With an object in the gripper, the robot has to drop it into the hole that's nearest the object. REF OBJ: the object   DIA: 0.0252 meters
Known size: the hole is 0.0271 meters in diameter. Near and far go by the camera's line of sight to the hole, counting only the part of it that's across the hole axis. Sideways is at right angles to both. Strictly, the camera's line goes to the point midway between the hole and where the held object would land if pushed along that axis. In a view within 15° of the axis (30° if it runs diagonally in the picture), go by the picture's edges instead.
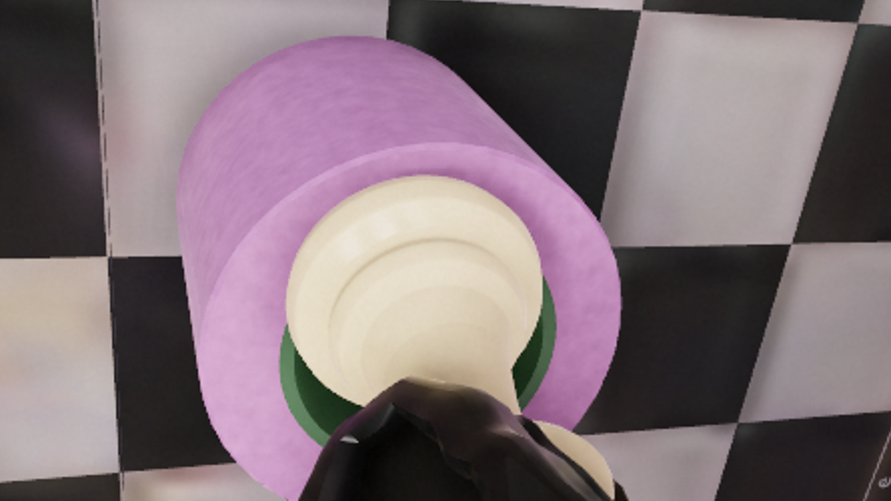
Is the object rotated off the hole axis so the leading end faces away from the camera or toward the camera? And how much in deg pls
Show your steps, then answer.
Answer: If it were straight, the object would be seen about 31° from end-on
It's seen about 34° from end-on
Its rear end leans 34 - 31 = 3° away from the camera, so its leading end points toward the camera
=> Toward, 3 degrees
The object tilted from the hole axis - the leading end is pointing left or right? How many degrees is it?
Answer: Right, 4 degrees
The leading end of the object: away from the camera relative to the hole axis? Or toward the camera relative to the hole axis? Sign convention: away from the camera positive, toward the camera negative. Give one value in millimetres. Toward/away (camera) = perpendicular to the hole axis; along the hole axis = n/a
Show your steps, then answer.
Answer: Leading end at [412, 286], hole at [422, 353]
Gap along the axis ≈ 1.7 mm
Pushed straight in, it lands at [407, 279]
Its miss has a component of 72.6 px toward the camera
Scale that way ≈ 8.18 px/mm
Offset = 72.6 / 8.18 = 8.9 mm
=> -8.9
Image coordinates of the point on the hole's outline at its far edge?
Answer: [468, 440]
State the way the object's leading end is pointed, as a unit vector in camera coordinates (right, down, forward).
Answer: [-0.23, -0.55, 0.80]
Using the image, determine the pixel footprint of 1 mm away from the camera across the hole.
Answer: 7.8
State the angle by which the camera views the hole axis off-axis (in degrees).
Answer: 35 degrees
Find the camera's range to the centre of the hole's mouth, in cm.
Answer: 10.7 cm
